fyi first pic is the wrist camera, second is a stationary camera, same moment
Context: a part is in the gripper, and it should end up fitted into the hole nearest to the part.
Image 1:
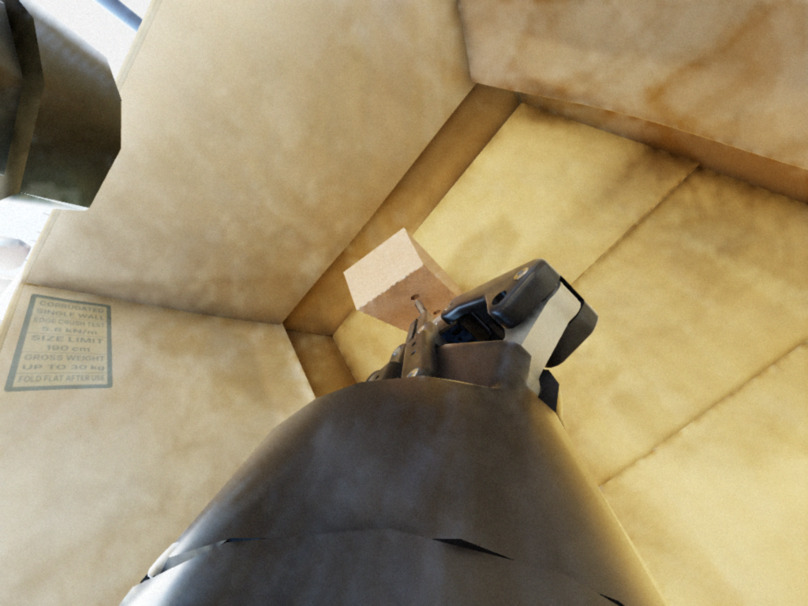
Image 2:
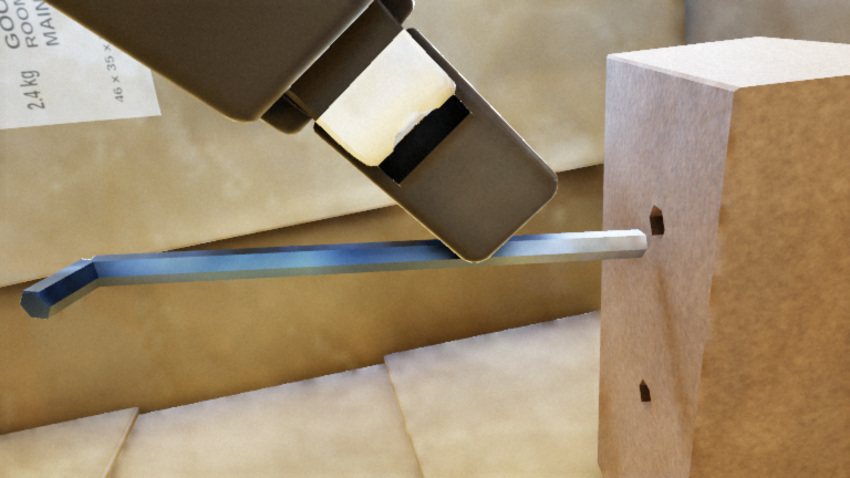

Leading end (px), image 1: [417, 302]
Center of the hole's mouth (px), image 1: [415, 297]
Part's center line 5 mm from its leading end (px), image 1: [420, 307]
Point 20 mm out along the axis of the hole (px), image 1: [426, 320]
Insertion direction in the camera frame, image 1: [-0.36, -0.80, 0.48]
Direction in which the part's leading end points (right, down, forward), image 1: [-0.39, -0.70, 0.60]
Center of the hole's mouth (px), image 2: [656, 223]
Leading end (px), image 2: [640, 243]
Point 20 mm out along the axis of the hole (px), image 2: [548, 235]
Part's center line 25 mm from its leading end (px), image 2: [513, 250]
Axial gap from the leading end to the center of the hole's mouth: 2.3 mm
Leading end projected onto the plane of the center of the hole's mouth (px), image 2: [653, 242]
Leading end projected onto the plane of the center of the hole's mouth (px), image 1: [416, 299]
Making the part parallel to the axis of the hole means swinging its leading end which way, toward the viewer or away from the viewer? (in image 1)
Toward
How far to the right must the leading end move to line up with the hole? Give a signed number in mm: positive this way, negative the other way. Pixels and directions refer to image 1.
-0.1
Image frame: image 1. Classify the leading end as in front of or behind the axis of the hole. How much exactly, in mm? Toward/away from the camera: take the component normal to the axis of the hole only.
4.4 mm behind
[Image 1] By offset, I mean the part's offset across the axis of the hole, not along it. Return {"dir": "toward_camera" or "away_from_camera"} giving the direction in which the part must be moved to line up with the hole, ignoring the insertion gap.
{"dir": "toward_camera"}
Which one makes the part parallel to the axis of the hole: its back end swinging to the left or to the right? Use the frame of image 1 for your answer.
Left
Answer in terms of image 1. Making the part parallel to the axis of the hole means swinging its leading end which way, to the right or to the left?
Right
